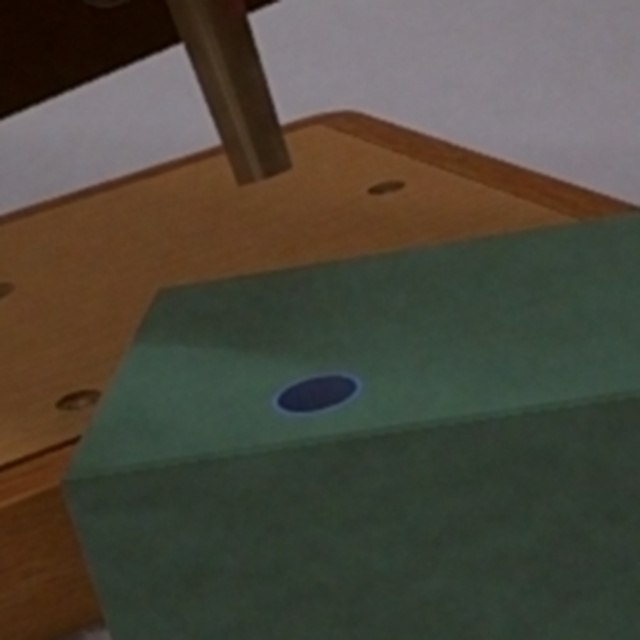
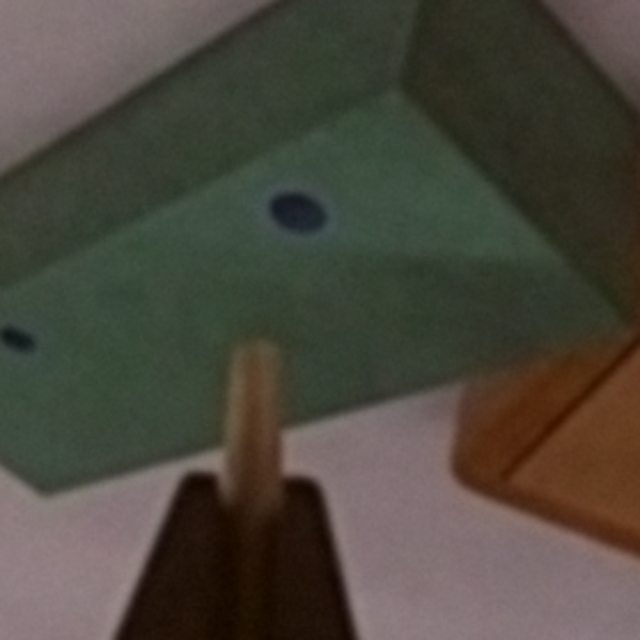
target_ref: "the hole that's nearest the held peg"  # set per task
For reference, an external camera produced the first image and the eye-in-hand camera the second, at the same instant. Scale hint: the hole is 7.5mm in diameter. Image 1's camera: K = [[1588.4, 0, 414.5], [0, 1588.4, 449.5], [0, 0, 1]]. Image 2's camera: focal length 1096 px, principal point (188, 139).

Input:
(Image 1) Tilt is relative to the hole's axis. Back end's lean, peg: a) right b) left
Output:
b

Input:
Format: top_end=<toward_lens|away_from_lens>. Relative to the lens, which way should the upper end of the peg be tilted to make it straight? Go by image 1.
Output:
top_end=toward_lens
